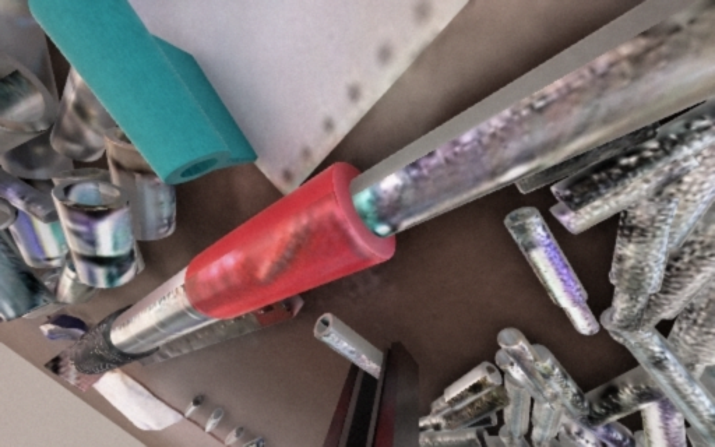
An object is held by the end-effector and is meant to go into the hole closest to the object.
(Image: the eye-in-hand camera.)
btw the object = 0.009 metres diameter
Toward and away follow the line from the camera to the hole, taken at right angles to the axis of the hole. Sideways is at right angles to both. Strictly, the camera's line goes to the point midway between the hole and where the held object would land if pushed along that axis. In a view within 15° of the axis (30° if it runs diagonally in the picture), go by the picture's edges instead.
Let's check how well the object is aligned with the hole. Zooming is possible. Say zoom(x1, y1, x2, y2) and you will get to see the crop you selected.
zoom(80, 107, 420, 447)
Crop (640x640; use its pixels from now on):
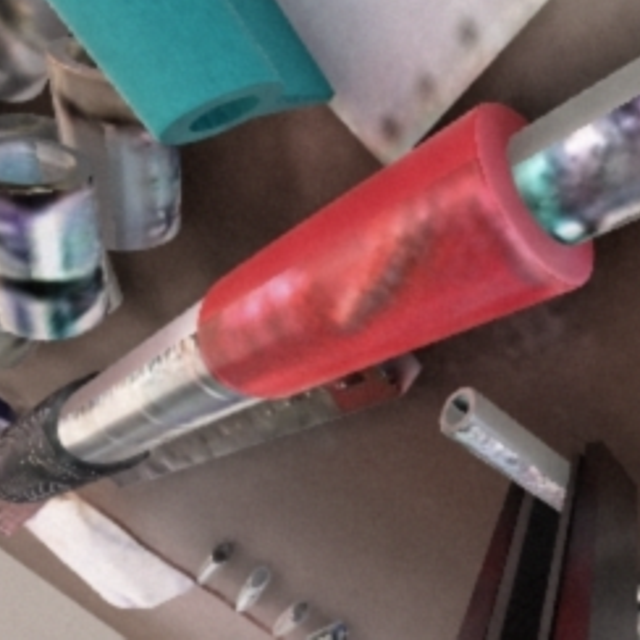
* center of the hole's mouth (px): (226, 113)
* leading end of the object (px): (457, 409)
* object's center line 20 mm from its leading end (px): (522, 456)
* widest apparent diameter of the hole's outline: 77 px
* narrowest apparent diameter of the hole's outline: 19 px
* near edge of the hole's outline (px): (219, 105)
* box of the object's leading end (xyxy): [438, 386, 476, 434]

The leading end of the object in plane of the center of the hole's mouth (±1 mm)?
no
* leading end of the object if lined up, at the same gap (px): (450, 422)

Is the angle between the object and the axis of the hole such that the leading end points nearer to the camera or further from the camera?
nearer

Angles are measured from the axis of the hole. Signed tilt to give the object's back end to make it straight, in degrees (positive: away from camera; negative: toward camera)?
-9.6°

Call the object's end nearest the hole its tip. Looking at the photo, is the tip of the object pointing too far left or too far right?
It's pointing too far left.

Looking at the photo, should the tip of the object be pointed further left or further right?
It should be pointed further right.

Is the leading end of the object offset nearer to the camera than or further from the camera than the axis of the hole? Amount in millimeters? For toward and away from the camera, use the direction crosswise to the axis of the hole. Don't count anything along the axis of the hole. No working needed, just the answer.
further, 1.9 mm
